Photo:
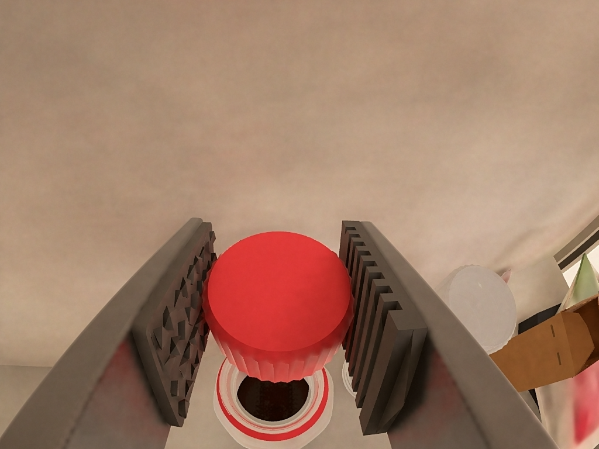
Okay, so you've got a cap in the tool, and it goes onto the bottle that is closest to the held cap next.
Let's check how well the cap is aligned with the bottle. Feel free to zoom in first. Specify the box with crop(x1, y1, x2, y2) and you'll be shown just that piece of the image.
crop(110, 89, 470, 449)
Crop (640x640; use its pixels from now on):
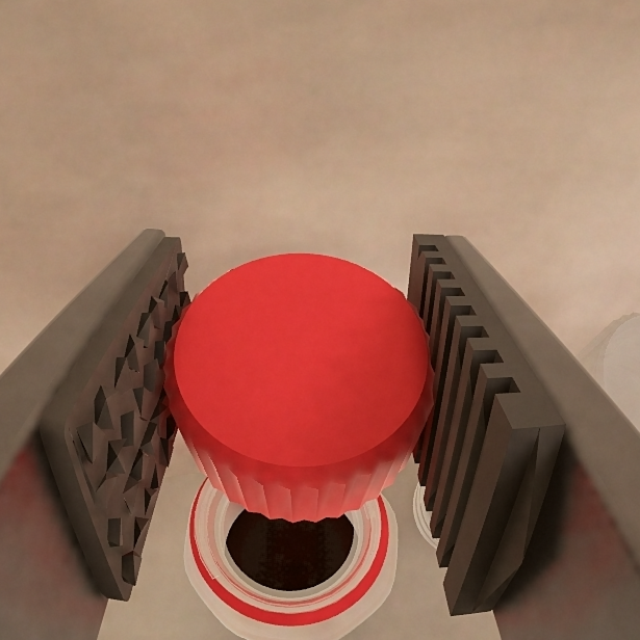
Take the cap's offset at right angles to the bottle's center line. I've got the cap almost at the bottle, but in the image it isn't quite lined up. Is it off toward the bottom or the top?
top
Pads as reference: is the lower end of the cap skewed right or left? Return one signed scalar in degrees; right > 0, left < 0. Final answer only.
0
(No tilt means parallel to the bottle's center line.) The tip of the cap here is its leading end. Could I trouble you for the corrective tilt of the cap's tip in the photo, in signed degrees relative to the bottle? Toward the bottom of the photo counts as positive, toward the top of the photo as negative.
-9°
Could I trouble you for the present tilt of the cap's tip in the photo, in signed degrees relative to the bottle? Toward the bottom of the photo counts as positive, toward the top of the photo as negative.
+9°
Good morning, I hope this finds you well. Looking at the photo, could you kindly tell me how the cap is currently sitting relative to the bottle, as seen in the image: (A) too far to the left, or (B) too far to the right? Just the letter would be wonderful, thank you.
B
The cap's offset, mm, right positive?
1.3 mm
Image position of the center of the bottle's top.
(287, 522)
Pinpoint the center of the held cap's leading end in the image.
(300, 413)
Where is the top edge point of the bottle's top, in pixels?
(290, 434)
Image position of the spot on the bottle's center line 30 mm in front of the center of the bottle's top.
(283, 491)
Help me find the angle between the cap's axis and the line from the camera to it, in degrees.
26 deg
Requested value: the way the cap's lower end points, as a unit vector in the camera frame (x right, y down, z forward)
[-0.06, 0.70, 0.71]
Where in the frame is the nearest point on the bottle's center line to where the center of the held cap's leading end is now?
(287, 518)
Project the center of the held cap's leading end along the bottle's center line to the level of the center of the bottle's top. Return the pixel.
(300, 427)
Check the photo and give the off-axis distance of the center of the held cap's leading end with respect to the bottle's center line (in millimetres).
13.9 mm
